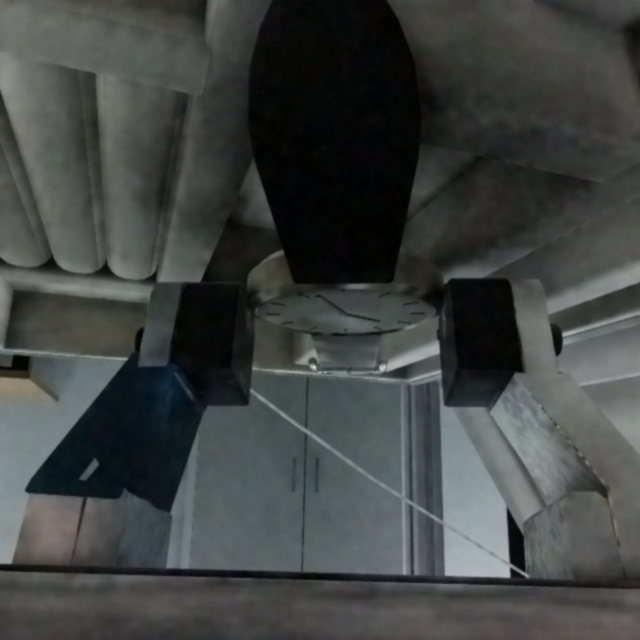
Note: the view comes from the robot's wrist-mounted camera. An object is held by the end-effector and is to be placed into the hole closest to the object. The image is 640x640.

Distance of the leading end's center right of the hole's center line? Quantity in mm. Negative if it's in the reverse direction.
-0.4

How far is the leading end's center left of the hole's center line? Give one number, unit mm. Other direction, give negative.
0.4

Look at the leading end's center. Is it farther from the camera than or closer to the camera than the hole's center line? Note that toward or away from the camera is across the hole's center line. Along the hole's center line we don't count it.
farther

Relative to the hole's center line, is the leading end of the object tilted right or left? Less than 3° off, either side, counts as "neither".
neither
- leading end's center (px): (344,273)
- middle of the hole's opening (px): (347,250)
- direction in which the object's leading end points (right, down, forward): [0.01, -0.97, 0.25]
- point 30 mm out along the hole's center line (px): (345,423)
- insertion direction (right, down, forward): [0.02, -0.97, 0.25]
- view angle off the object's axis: 71°
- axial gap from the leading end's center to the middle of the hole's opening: 2.9 mm
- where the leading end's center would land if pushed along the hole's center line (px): (345,257)
